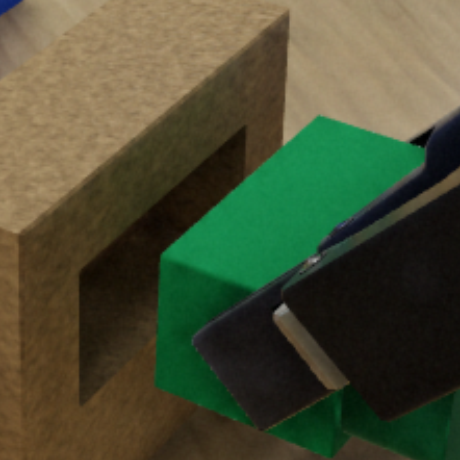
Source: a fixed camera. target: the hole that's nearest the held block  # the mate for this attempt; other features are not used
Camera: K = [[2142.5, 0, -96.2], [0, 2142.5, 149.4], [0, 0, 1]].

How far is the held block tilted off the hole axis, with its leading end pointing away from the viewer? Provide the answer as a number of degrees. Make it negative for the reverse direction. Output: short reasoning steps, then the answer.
If it were straight, the held block would be seen about 67° from end-on
It's seen about 68° from end-on
Its back end leans 68 - 67 = 1° away from the viewer, so its leading end points toward the viewer
=> -1

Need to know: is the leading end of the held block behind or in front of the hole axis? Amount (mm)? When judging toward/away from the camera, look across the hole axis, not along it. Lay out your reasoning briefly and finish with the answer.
Leading end at [239, 246], hole at [165, 261]
Gap along the axis ≈ 14.7 mm
Pushed straight in, it lands at [175, 224]
Its miss has a component of 3.0 px toward the viewer
Scale that way ≈ 2.04 px/mm
Offset = 3.0 / 2.04 = 1.5 mm
=> In front, 1.5 mm

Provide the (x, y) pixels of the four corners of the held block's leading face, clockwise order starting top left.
[159, 254], [319, 112], [308, 239], [153, 388]

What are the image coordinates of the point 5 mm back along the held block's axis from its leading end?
[261, 254]

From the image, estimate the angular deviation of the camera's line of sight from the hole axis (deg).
66°

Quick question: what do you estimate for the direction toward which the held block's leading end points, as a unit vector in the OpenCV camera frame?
[-0.80, -0.30, 0.52]
